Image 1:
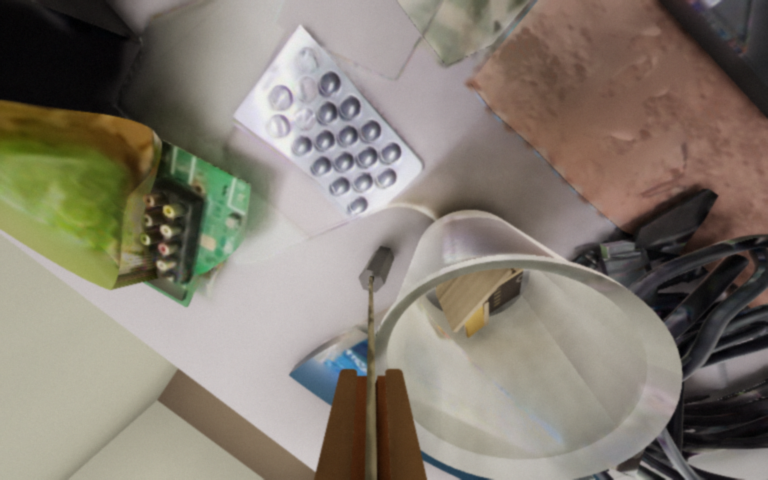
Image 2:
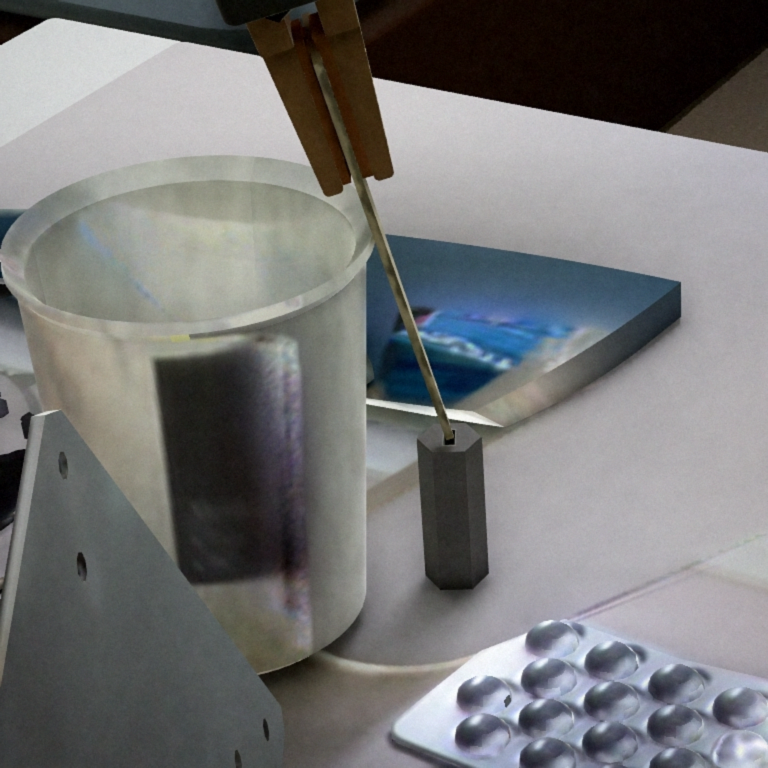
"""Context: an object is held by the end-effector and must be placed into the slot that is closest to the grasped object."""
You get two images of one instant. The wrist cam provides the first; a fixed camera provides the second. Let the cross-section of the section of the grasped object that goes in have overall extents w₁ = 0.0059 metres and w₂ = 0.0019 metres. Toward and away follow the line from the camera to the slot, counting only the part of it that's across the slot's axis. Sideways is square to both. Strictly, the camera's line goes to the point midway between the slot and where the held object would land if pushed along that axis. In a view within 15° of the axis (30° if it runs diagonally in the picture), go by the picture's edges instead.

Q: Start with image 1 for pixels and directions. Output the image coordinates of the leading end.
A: [370, 277]
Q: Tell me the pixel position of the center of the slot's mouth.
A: [371, 281]
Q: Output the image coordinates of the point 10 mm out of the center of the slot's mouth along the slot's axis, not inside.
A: [366, 290]
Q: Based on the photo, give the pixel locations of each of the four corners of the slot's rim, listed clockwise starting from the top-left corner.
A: [369, 275], [374, 276], [372, 286], [368, 285]
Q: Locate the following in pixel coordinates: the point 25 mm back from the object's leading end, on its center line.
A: [370, 299]
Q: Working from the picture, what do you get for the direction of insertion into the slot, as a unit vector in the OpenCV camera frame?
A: [0.19, -0.32, 0.93]
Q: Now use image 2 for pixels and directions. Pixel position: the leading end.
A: [449, 437]
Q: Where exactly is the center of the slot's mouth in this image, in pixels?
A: [449, 437]
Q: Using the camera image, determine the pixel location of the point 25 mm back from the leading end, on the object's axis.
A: [420, 353]
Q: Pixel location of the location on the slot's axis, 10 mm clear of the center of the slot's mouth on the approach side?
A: [447, 400]
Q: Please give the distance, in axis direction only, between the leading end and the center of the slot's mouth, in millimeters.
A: 1.7 mm
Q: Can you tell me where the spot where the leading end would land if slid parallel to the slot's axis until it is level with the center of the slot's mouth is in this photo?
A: [450, 444]
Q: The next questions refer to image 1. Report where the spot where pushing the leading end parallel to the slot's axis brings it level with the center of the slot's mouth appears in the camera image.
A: [371, 276]
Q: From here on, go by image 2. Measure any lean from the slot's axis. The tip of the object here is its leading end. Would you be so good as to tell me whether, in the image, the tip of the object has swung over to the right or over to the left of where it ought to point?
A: It has swung 13° over to the right.
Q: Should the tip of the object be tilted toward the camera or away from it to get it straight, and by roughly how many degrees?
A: Toward the camera, 7°
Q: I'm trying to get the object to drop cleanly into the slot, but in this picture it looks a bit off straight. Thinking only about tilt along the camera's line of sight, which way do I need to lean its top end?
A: Away from the camera
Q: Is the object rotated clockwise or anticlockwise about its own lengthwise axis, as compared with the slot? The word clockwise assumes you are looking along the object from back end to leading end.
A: Anticlockwise
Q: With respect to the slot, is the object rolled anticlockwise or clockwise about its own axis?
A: Anticlockwise
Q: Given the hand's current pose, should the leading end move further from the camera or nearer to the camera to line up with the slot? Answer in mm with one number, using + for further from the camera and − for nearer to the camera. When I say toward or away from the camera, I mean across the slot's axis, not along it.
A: 3.0
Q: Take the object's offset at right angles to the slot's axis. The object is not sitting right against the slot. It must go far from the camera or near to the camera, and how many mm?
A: Far from the camera, by 3.0 mm.
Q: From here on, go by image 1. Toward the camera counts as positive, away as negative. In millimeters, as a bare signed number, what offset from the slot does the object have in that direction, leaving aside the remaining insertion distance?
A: 2.8
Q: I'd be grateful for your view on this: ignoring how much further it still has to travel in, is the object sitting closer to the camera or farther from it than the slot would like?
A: closer
